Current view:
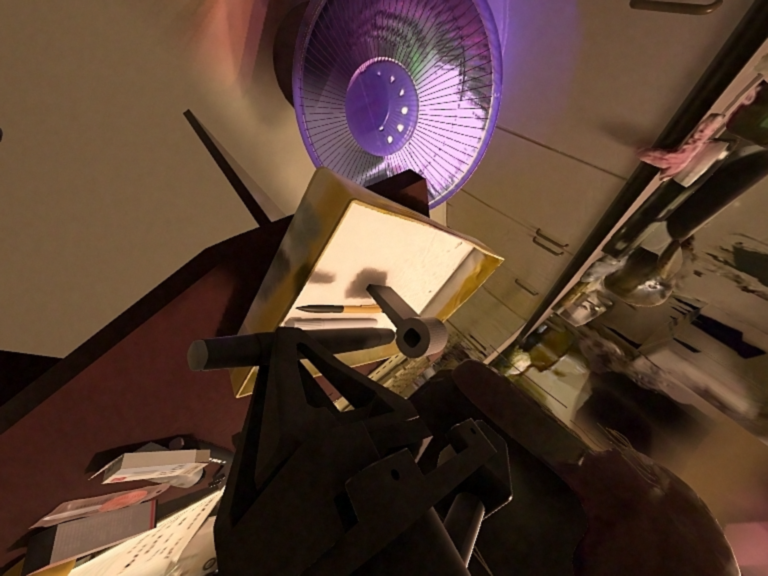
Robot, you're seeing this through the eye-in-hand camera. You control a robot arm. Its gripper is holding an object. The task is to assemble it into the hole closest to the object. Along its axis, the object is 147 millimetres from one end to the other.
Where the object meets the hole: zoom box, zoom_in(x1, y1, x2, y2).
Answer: zoom_in(340, 260, 440, 360)
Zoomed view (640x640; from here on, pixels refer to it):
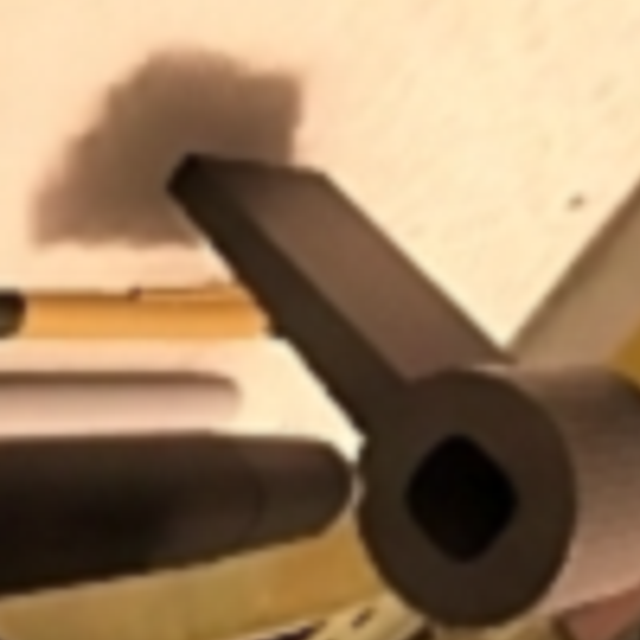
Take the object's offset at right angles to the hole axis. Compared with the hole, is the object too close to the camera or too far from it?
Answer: Too far
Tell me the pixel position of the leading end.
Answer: (326, 485)
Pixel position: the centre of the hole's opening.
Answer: (459, 498)
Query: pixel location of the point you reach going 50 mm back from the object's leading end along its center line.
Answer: (72, 510)
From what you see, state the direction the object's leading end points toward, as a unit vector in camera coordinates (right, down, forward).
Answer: [0.59, 0.09, 0.80]
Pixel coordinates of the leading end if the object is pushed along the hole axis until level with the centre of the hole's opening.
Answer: (438, 470)
